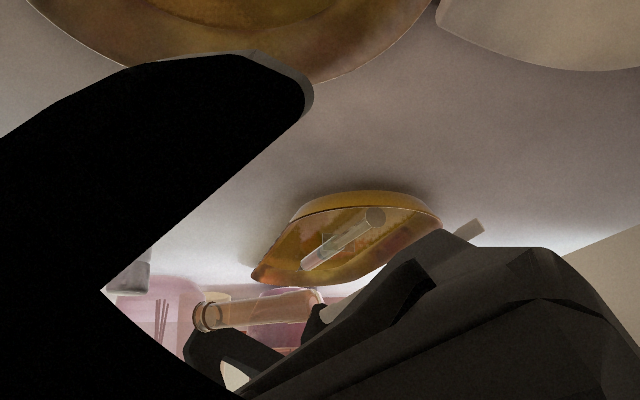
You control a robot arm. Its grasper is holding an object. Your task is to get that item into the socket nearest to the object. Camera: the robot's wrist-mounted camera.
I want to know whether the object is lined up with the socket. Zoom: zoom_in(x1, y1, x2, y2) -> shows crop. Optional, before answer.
zoom_in(270, 270, 370, 370)
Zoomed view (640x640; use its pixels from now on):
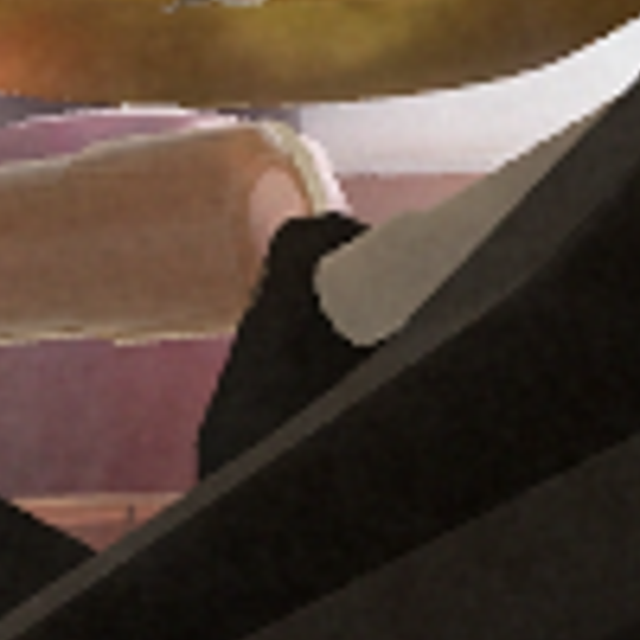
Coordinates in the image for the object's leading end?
(343, 303)
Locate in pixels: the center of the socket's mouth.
(275, 223)
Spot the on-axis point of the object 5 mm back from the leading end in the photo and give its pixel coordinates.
(430, 252)
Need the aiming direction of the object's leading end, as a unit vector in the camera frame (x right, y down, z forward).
[-0.74, 0.54, 0.40]
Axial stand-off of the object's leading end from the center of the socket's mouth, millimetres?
3.3 mm
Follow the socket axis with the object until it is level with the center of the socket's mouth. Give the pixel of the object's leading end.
(279, 313)
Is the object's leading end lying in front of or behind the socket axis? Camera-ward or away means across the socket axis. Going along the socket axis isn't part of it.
In front
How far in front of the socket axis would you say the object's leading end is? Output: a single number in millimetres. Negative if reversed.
0.9
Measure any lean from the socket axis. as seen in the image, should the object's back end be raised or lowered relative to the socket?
it should be lowered.
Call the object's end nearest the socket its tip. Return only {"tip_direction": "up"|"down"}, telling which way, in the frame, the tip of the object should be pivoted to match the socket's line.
{"tip_direction": "up"}
